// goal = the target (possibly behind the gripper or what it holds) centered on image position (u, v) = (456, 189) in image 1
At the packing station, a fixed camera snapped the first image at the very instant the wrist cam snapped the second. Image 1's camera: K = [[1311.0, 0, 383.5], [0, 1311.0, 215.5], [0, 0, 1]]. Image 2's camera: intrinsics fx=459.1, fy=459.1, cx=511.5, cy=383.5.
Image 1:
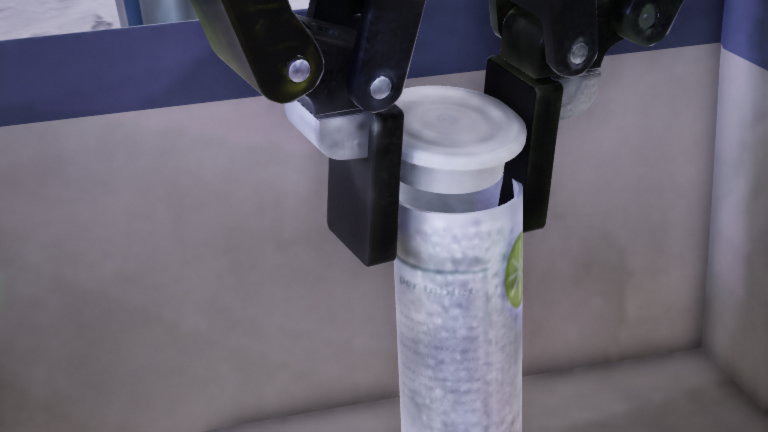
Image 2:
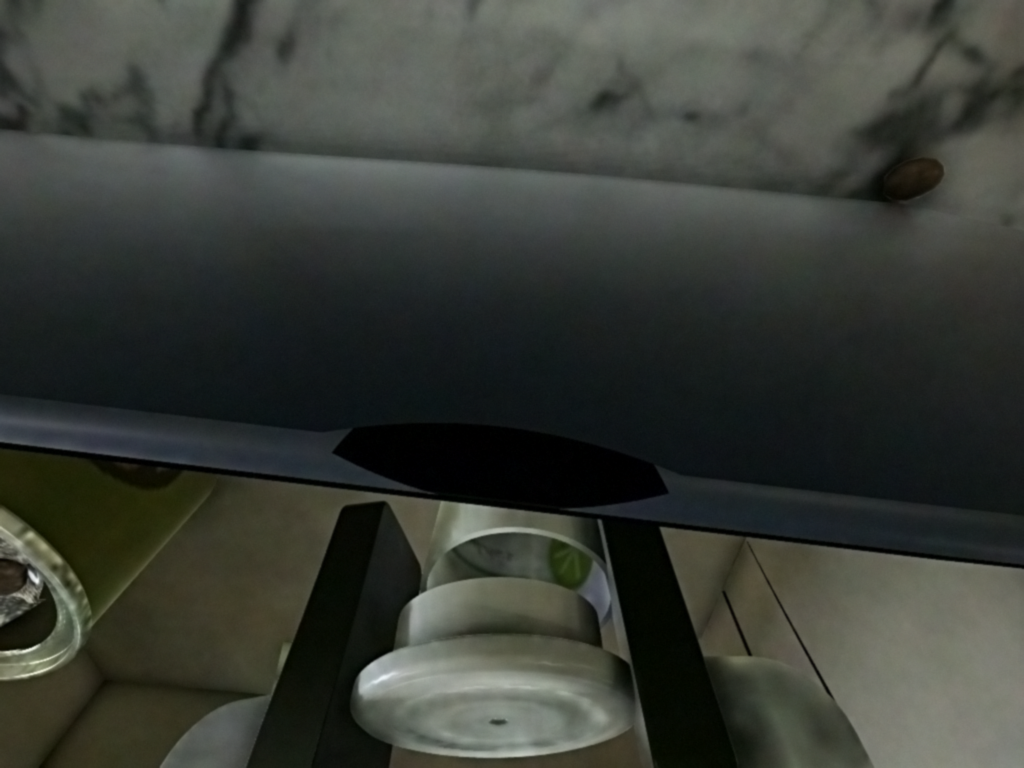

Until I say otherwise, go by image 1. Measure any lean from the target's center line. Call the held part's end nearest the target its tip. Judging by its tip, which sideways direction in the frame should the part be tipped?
Right
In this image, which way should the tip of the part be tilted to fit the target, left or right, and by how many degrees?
Right, 7 degrees
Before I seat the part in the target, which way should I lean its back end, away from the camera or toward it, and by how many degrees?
Away from the camera, by 8 degrees.
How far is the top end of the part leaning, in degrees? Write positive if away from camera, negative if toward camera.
-8°
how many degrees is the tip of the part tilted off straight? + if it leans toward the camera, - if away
-8°
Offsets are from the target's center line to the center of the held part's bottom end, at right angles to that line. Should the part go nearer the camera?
Yes
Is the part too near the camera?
No
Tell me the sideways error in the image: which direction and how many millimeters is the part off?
Left, 2.9 mm
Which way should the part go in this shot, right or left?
It should go right.
